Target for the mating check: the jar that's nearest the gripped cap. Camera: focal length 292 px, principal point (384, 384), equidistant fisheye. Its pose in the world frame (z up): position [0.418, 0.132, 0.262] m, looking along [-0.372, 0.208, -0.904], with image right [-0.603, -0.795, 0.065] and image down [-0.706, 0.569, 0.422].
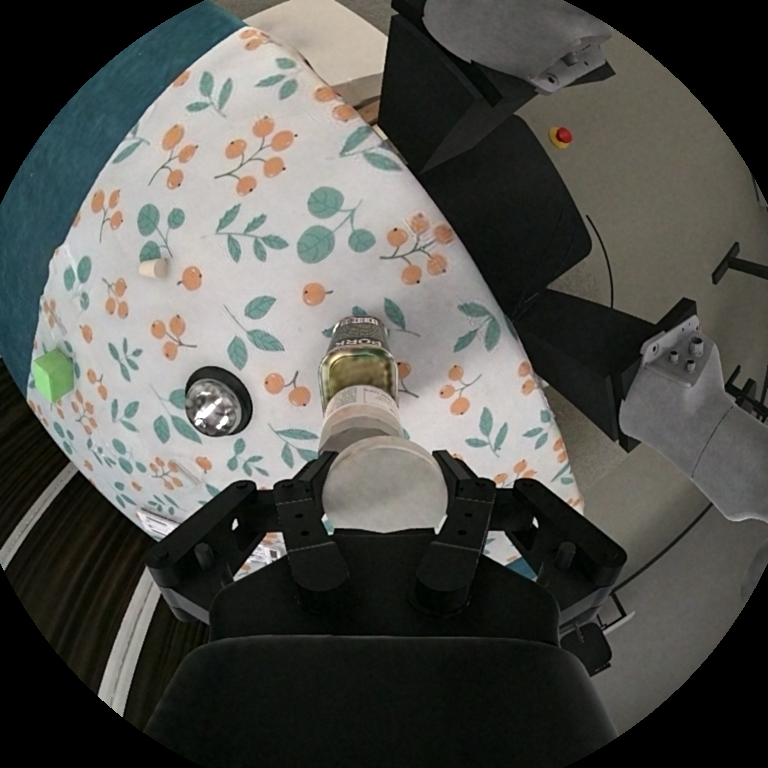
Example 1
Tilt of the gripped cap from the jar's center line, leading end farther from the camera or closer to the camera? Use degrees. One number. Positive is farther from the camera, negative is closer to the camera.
15.2

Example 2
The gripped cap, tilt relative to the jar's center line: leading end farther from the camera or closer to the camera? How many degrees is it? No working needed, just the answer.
15.2 deg farther

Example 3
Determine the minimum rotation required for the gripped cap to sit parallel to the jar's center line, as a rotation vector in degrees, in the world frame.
[-6, -15, 0]

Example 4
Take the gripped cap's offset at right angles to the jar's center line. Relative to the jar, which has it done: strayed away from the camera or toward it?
toward

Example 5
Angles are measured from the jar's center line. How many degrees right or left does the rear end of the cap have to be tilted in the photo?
4.1° right.

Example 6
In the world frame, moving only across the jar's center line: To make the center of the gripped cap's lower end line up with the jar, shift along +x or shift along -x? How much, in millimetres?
4.5 mm +x

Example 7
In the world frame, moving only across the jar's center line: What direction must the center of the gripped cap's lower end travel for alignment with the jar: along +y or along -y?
+y

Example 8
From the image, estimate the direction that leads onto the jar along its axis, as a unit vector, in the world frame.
[0.00, 0.00, -1.00]

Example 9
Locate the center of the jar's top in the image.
(362, 464)

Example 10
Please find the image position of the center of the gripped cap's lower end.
(385, 490)

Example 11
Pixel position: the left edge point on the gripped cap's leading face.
(327, 490)

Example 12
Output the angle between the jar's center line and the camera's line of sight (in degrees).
40.8

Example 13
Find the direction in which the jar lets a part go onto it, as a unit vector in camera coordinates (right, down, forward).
[-0.06, -0.42, 0.90]

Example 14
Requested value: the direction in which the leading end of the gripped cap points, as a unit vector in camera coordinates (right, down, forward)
[0.01, -0.17, 0.99]

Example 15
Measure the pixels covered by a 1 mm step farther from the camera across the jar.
1.4

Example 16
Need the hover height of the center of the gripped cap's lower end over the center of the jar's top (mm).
21.7

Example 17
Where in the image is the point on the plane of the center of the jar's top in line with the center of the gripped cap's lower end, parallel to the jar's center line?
(382, 460)

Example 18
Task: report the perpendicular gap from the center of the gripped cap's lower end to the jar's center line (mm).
10.8
